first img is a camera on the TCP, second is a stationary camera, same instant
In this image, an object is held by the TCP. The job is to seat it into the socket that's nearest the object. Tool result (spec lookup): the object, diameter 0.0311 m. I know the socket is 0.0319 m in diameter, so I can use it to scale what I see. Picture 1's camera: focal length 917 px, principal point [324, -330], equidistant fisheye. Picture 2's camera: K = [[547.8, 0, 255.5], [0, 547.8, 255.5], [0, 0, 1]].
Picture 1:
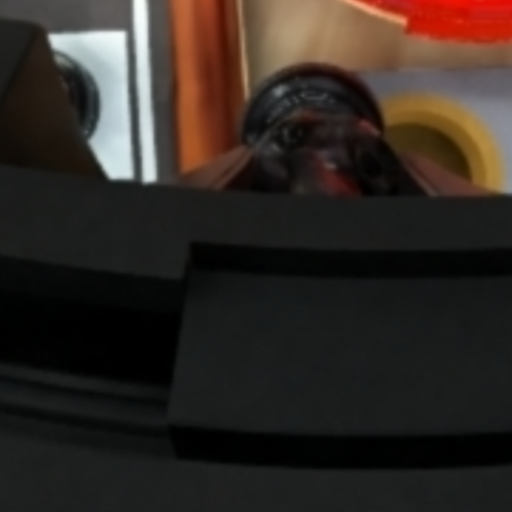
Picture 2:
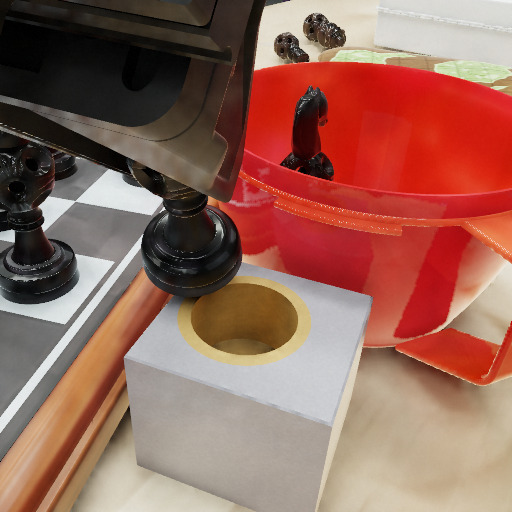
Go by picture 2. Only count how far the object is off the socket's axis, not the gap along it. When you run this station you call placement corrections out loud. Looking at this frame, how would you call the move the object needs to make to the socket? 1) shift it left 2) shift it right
2
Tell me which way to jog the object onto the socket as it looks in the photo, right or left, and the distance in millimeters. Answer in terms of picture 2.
Right, 16.0 millimeters
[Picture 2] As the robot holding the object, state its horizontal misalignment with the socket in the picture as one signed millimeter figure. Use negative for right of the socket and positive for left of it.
+16.0 mm
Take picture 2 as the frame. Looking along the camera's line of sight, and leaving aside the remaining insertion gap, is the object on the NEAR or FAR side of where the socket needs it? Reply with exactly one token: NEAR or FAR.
FAR
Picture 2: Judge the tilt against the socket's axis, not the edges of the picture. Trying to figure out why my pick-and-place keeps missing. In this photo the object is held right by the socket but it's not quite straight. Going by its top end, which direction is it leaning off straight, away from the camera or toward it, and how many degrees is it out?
Toward the camera, 18°
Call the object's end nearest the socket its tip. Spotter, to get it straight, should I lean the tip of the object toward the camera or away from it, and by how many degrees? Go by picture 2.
Toward the camera, 18°
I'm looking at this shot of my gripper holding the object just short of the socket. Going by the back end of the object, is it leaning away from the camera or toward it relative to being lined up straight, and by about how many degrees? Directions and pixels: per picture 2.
Toward the camera, 18°
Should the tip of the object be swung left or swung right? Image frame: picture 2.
It should be swung left.
